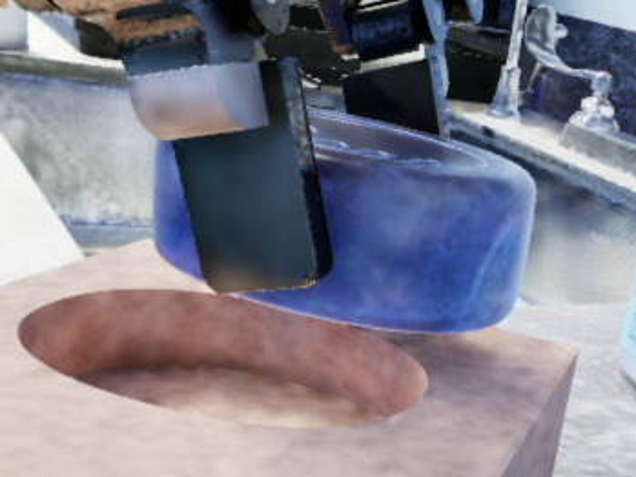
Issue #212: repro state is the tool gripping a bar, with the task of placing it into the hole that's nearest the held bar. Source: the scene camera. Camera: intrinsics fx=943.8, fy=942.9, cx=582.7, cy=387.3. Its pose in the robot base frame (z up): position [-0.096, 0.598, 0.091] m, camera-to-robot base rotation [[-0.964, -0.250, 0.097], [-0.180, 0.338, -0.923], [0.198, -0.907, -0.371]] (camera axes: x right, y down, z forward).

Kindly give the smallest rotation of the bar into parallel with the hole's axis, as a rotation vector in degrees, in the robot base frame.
[0, 0, 0]
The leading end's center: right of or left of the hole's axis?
right
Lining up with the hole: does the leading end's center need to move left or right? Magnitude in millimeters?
19 mm left
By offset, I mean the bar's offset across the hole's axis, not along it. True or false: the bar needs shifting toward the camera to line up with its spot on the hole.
True
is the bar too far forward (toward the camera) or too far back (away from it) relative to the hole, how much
too far back, 11 mm
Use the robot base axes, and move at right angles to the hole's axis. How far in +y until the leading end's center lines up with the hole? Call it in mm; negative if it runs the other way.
18
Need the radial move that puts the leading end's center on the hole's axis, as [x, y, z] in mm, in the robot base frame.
[12.4, 18.4, 0.0]
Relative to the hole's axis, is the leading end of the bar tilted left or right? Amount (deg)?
0.4° left
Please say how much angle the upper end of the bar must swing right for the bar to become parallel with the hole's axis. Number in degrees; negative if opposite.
-0.4
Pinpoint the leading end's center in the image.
[338, 278]
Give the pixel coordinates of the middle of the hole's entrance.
[232, 349]
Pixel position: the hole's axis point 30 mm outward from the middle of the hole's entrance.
[241, 198]
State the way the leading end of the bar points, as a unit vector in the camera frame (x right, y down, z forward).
[-0.20, 0.91, 0.37]
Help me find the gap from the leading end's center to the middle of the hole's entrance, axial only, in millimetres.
13
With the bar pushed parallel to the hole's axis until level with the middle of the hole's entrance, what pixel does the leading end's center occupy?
[332, 337]
